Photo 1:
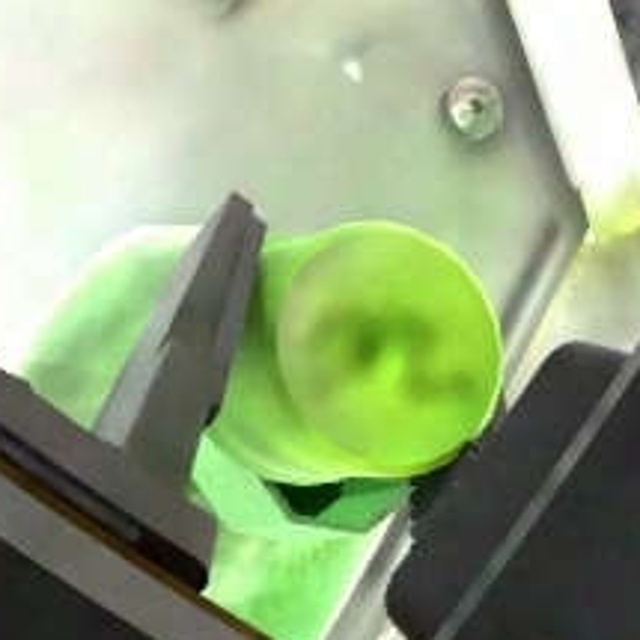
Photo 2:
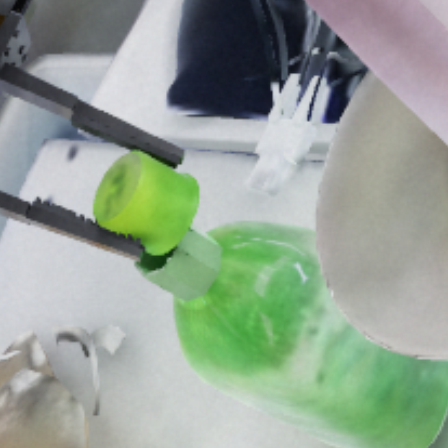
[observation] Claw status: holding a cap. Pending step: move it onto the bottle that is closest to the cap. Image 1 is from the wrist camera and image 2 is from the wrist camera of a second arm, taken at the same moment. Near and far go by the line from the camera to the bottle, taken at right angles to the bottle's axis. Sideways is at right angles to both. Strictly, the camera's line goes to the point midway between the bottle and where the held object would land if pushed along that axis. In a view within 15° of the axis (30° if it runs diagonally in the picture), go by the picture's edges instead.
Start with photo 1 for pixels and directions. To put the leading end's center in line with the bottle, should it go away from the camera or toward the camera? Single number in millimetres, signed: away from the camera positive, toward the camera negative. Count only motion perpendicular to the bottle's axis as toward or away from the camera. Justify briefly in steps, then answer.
Photo 1: leading end at (297, 360), bottle at (340, 436)
Photo 2: leading end at (171, 214), bottle at (157, 243)
Let g be the gap along the axis, d the offset away from photo 1's camera, and s the offset downward in photo 1
s ≈ -12.8 mm
In photo 1 it looks -3.3 mm out along the axis: 0.39 g + 0.92 d + 0.07 s = -3.3
In photo 2 it looks 1.2 mm out along the axis: 0.8 g - 0.54 d + 0.27 s = 1.2
Solving: g = 3.2 mm, d = -3.9 mm
Final answer: 3.9
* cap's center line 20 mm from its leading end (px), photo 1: (348, 342)
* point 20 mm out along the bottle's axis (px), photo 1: (396, 421)
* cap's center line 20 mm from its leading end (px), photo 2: (141, 196)
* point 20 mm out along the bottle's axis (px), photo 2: (128, 225)
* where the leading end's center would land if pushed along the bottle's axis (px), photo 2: (175, 217)
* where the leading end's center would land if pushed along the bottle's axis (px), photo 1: (289, 364)
